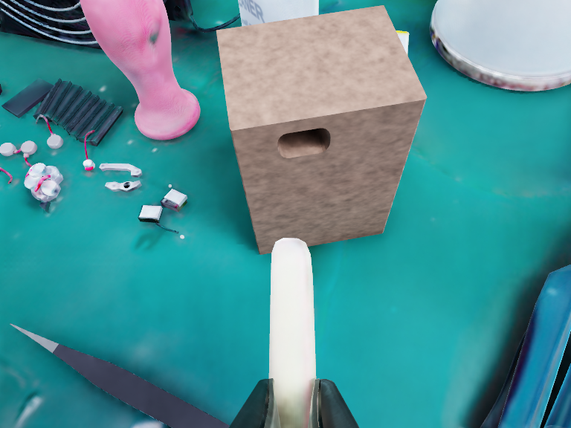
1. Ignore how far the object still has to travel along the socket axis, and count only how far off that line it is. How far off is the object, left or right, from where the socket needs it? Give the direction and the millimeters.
9.2 mm left
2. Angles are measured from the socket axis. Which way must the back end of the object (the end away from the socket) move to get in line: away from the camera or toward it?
Toward it
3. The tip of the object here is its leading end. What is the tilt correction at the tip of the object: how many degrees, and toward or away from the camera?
9.4° away from the camera
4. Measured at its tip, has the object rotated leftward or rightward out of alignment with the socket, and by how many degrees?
Rightward, 11.3°
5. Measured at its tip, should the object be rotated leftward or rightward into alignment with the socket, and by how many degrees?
Leftward, 11.3°
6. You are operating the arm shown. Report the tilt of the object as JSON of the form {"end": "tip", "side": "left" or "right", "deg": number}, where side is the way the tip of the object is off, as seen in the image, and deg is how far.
{"end": "tip", "side": "right", "deg": 11.3}
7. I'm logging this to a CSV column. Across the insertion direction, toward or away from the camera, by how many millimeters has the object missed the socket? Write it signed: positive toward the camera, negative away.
-1.1
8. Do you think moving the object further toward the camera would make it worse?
No
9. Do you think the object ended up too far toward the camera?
No
